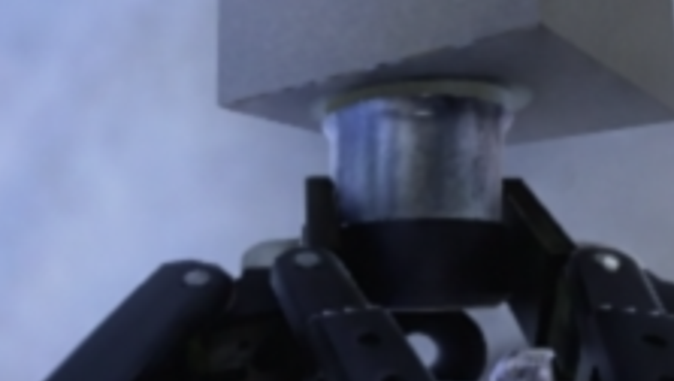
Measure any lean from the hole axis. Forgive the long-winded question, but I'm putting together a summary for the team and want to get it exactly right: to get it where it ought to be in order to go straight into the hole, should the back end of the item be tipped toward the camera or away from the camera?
Away
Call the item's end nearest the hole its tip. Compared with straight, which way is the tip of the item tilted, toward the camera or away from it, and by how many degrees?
Away from the camera, 4°
